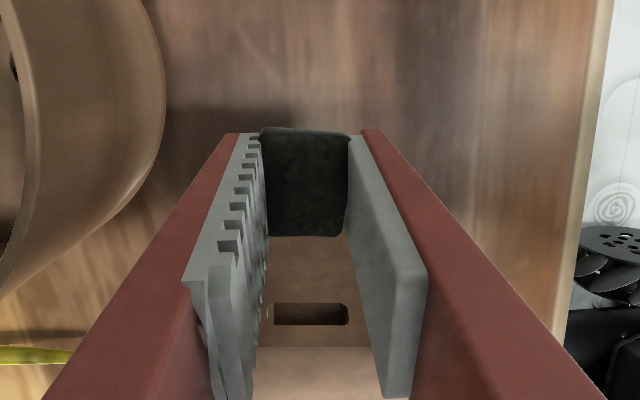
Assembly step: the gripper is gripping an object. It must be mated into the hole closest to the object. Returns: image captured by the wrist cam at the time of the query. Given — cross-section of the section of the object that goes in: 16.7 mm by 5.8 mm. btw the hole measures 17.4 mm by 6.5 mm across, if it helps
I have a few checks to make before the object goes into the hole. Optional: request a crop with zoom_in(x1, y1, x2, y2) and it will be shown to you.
zoom_in(120, 100, 420, 400)
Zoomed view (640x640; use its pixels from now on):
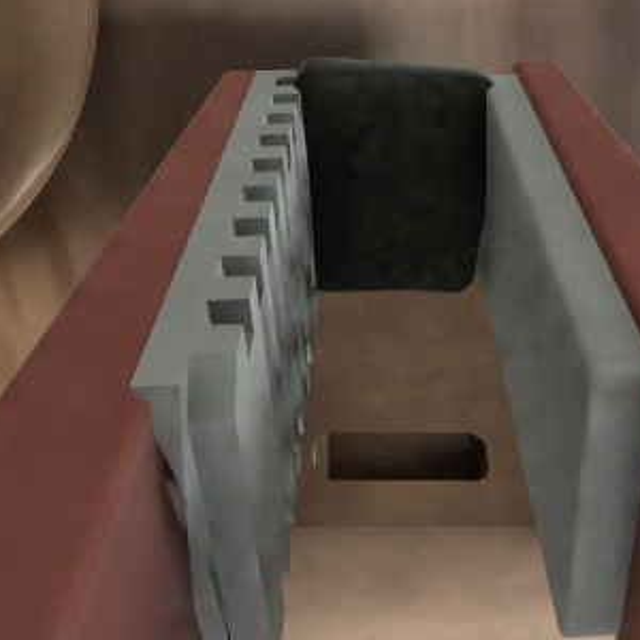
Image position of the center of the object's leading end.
[389, 287]
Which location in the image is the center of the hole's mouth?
[400, 455]
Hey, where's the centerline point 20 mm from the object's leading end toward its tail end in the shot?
[400, 83]
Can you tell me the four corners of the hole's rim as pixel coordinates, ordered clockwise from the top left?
[315, 432], [483, 432], [491, 480], [310, 480]
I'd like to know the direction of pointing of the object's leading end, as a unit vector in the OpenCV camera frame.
[-0.07, 0.89, 0.46]
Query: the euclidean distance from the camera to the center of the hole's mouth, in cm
8.4 cm
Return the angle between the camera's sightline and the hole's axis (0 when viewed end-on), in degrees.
45 deg
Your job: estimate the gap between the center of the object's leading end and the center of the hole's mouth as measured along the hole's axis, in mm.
17 mm
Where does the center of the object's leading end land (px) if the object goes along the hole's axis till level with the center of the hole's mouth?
[384, 425]
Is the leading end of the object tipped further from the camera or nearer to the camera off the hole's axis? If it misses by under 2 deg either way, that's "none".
none
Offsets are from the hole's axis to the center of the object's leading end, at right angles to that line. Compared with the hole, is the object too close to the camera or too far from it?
Too far
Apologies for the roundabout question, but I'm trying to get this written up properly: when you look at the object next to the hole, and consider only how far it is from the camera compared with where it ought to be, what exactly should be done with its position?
Move it closer to the camera
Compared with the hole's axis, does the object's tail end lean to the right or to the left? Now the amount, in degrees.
right, 1 deg
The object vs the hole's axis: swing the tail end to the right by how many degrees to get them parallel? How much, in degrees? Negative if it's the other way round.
-1
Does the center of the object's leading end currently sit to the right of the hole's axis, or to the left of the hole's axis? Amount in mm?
left, 2 mm
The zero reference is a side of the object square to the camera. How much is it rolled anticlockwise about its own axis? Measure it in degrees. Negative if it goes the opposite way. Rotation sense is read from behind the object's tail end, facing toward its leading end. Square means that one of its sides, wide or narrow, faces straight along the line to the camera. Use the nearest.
2
